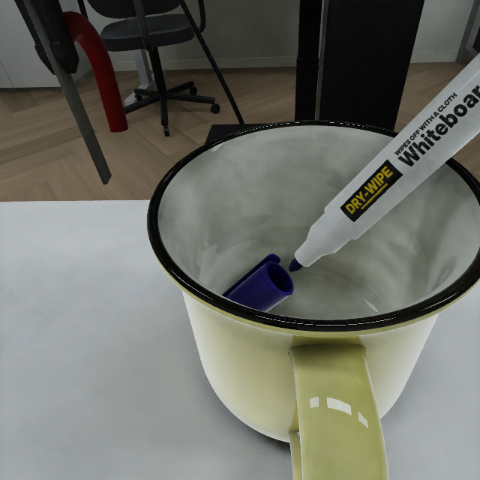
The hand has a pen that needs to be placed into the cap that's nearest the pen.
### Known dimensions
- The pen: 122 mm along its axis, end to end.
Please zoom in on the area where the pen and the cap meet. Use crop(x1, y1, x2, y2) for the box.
crop(250, 210, 350, 310)
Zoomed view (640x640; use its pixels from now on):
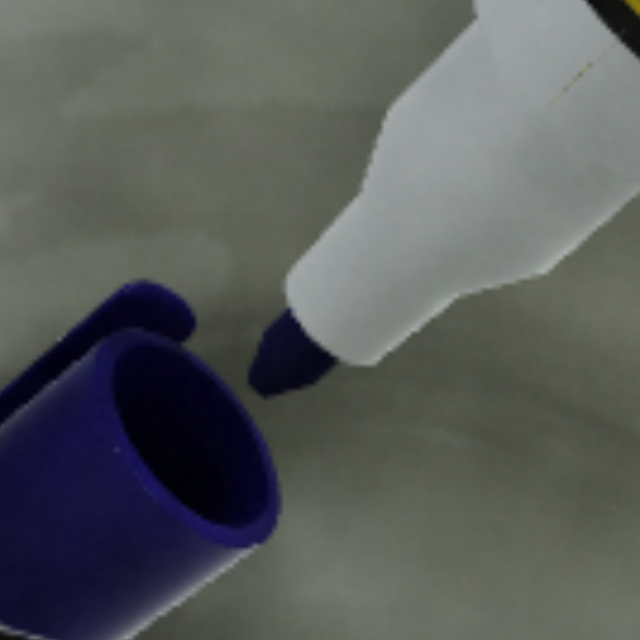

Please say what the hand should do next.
Swing the pen's rear end 5 degrees down in the image and 5 degrees away from the camera, pivoting on its leading end. Then push it straight in.

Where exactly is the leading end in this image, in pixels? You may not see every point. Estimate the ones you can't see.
(255,389)

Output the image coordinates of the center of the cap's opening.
(191,433)

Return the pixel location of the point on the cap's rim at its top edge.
(125,348)

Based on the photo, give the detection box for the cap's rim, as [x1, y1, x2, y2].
[111, 344, 268, 526]

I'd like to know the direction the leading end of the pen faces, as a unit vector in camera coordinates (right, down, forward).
[-0.53, 0.63, 0.57]

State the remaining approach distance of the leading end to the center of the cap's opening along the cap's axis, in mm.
5.4 mm

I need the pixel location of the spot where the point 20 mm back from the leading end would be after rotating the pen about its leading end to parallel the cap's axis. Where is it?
(506,196)

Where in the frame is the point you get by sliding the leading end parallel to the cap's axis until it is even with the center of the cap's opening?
(194,436)

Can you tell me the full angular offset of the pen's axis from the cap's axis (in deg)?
7
